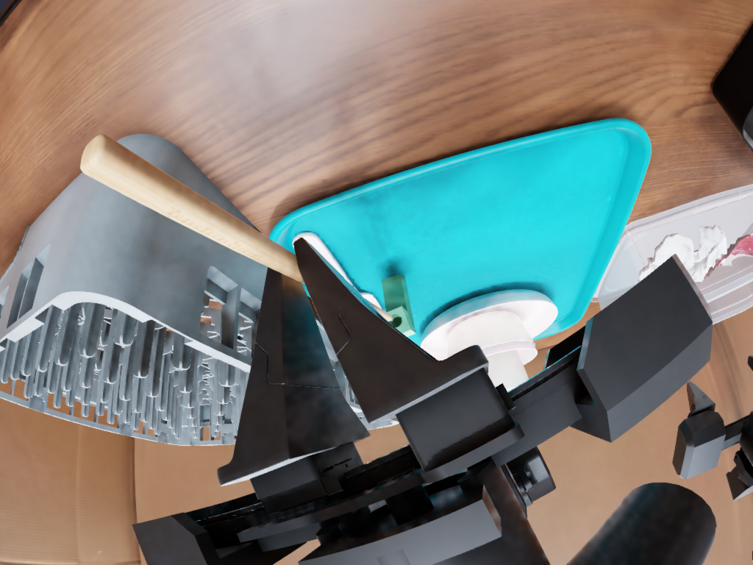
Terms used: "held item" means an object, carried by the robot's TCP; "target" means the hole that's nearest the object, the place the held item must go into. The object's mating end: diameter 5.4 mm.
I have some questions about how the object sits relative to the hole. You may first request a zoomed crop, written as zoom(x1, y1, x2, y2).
zoom(340, 260, 440, 360)
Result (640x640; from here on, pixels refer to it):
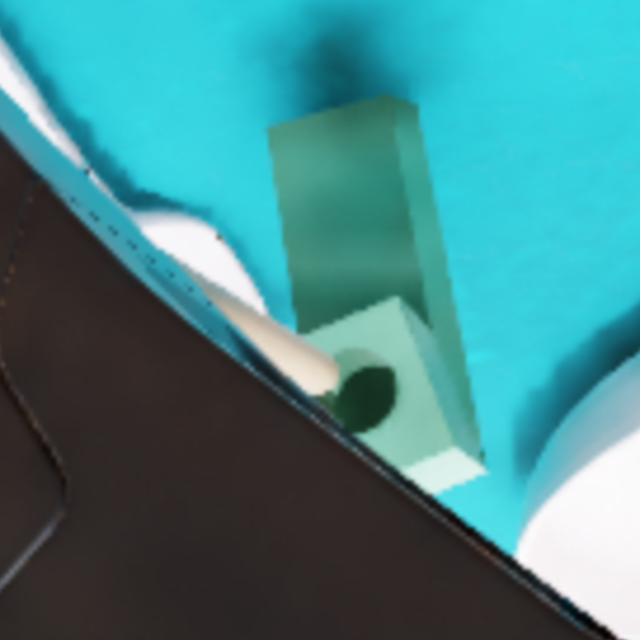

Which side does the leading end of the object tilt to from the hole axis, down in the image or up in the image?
Up

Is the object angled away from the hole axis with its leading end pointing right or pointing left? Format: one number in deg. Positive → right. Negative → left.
0.4
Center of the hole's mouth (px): (354, 390)
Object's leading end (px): (319, 374)
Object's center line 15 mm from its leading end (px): (291, 359)
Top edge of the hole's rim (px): (354, 347)
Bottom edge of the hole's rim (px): (355, 434)
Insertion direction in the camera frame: [0.24, 0.24, 0.94]

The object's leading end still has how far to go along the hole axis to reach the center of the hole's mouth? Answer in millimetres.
Can't tell exactly from nearly end-on: probably 1 to 30 mm. A look from the side would help.
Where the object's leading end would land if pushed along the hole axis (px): (339, 388)
